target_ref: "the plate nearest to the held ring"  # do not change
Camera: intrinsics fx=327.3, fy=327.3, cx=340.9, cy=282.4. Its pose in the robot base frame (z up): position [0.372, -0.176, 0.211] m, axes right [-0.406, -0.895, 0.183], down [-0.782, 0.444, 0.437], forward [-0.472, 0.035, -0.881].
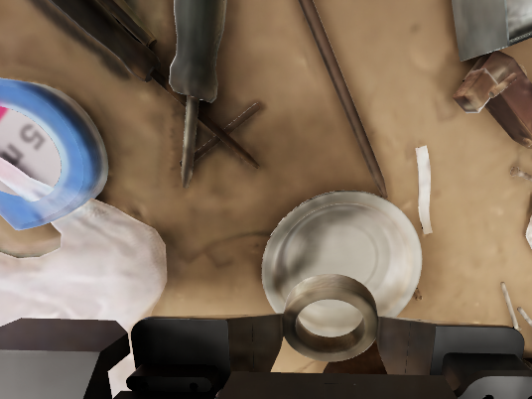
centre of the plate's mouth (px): (345, 274)
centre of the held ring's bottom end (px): (330, 311)
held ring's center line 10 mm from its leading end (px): (330, 323)
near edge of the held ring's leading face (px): (314, 274)
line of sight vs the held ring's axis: 39 degrees
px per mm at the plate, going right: 1.6
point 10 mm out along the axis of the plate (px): (348, 280)
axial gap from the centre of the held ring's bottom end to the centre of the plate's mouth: 37.9 mm
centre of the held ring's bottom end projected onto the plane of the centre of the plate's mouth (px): (321, 281)
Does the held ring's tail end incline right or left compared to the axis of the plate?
left
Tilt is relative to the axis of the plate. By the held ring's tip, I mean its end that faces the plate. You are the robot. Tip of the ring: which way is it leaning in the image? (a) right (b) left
a
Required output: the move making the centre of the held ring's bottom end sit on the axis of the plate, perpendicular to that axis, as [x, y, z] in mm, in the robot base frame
[-2.9, -15.7, 0.0]
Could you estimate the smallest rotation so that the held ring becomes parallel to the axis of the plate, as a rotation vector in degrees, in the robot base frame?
[12, 3, 0]
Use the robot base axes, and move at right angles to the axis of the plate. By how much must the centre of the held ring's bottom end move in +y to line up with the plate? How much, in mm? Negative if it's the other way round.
-15.7
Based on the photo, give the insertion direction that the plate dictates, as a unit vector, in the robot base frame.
[0.00, 0.00, -1.00]
